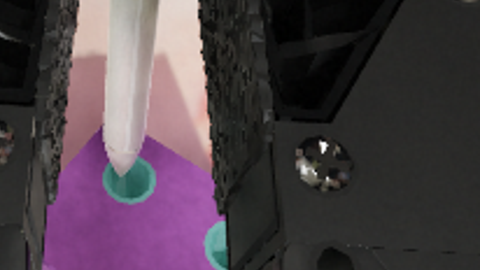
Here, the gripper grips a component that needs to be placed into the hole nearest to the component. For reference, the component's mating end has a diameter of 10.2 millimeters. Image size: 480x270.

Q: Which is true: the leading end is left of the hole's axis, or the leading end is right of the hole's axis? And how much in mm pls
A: 2.3 mm left
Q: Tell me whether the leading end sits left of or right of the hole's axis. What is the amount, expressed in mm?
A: 2.3 mm left
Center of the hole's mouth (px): [129, 178]
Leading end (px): [120, 173]
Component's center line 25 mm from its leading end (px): [125, 117]
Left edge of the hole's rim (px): [107, 176]
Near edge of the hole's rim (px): [128, 199]
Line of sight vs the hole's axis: 30°
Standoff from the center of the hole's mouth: 3.0 mm
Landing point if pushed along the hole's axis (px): [120, 179]
